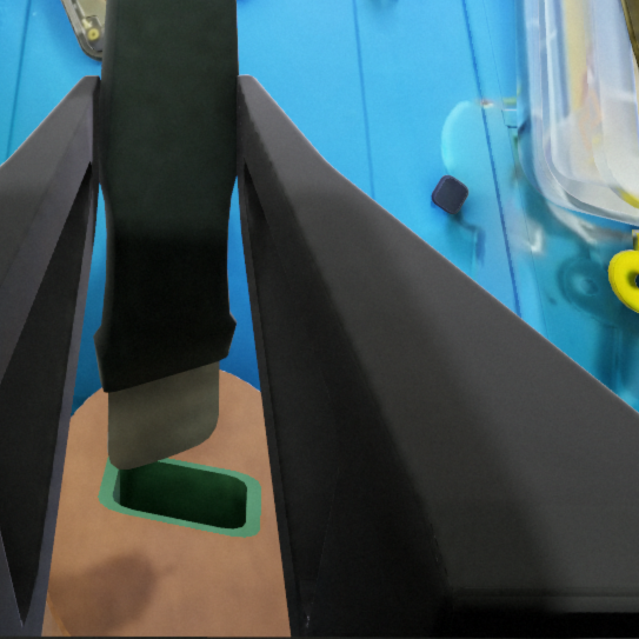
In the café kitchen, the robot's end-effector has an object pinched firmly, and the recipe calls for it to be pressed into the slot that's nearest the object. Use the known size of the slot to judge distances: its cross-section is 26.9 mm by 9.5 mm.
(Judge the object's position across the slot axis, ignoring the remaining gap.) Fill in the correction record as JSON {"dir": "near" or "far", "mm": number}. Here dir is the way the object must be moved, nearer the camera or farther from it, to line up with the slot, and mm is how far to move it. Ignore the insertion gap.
{"dir": "far", "mm": 11}
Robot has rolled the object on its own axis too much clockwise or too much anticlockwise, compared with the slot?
anticlockwise
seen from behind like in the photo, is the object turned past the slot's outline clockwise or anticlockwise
anticlockwise
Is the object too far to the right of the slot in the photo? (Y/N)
N
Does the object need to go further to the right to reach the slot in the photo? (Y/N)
Y
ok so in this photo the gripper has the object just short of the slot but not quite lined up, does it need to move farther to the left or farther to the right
farther to the right
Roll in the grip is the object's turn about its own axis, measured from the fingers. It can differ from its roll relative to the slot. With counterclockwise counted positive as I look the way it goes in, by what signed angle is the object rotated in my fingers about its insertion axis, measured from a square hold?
21°
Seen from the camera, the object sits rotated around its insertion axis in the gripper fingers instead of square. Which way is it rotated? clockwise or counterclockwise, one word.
counterclockwise
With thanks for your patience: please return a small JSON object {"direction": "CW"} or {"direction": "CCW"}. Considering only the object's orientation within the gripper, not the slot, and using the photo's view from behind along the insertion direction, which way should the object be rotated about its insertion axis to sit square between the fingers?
{"direction": "CW"}
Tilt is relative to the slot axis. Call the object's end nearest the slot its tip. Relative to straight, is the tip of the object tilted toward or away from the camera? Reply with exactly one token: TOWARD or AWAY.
TOWARD
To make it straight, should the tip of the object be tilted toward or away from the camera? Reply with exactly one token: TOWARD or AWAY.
AWAY
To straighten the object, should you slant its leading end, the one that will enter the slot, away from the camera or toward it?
away
